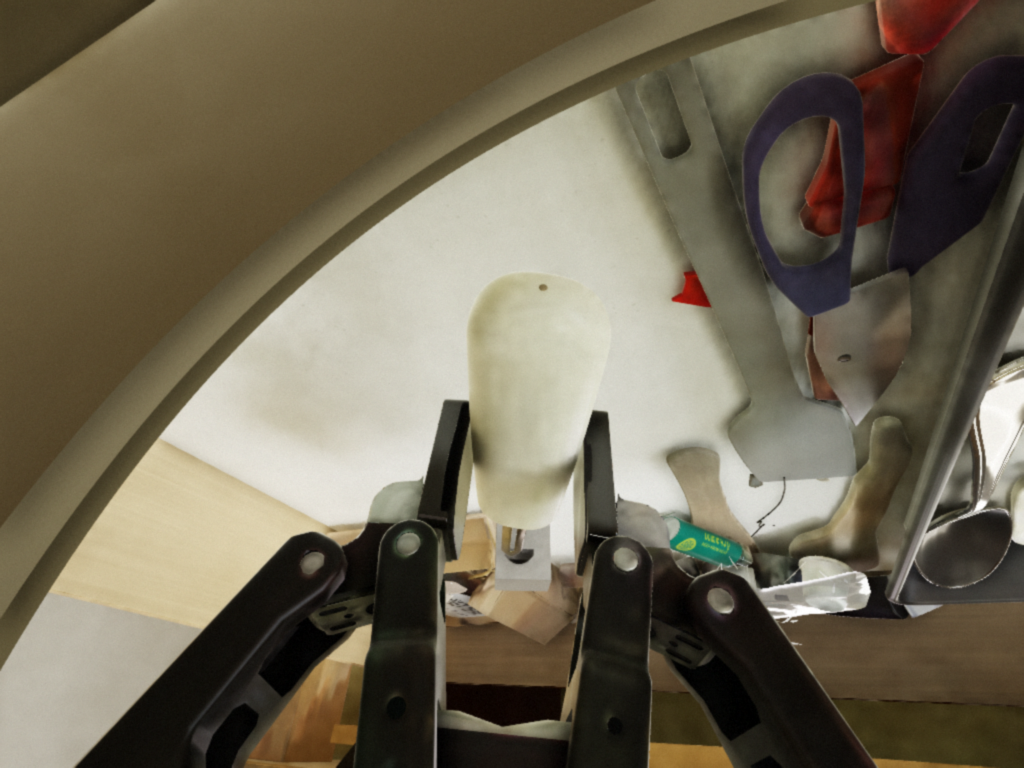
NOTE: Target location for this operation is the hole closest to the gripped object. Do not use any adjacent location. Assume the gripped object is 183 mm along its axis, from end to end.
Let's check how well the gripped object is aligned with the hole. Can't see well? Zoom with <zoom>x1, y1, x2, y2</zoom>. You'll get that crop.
<zoom>460, 510, 560, 610</zoom>
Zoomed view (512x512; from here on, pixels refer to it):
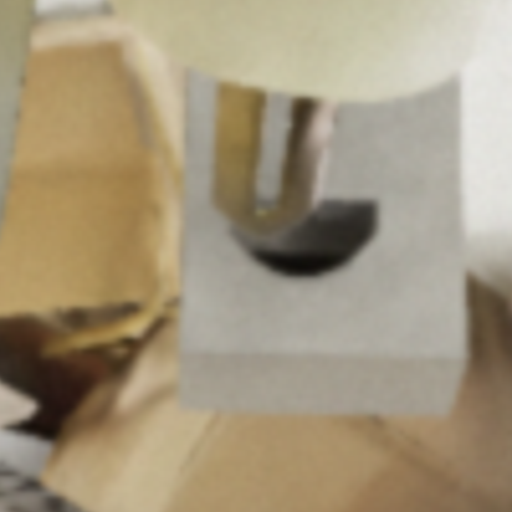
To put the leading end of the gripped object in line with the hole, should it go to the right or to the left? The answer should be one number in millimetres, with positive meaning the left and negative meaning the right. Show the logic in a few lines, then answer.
Leading end at (262, 234), hole at (302, 237)
Gap along the axis ≈ 9.3 mm
Pushed straight in, it lands at (259, 262)
Its miss has a component of 39.9 px to the left
Scale that way ≈ 10.43 px/mm
Offset = 39.9 / 10.43 = 3.8 mm
Answer: -3.8
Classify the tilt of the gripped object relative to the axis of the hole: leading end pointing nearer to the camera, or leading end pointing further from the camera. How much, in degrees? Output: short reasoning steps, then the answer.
Leading end at (262, 234)
50 mm back along its center line: (285, 61)
If it were straight, that would be at (280, 46)
The difference has a component of 13.9 px nearer to the camera
At about 12.65 px/mm, that's 13.9 / 12.65 = 1.1 mm
Its tail end leans asin(1.1 / 50) = 1° that way, so its leading end points further from the camera
Answer: further, 1°
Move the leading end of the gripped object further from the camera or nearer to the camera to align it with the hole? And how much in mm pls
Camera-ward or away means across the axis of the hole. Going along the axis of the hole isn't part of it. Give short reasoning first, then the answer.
Leading end at (262, 234), hole at (302, 237)
Gap along the axis ≈ 9.3 mm
Pushed straight in, it lands at (259, 262)
Its miss has a component of 30.8 px nearer to the camera
Scale that way ≈ 10.58 px/mm
Offset = 30.8 / 10.58 = 2.9 mm
Answer: further, 2.9 mm
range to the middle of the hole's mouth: 26.7 cm
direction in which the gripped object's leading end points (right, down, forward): [-0.04, 0.55, 0.84]
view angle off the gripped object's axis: 15°
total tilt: 1°
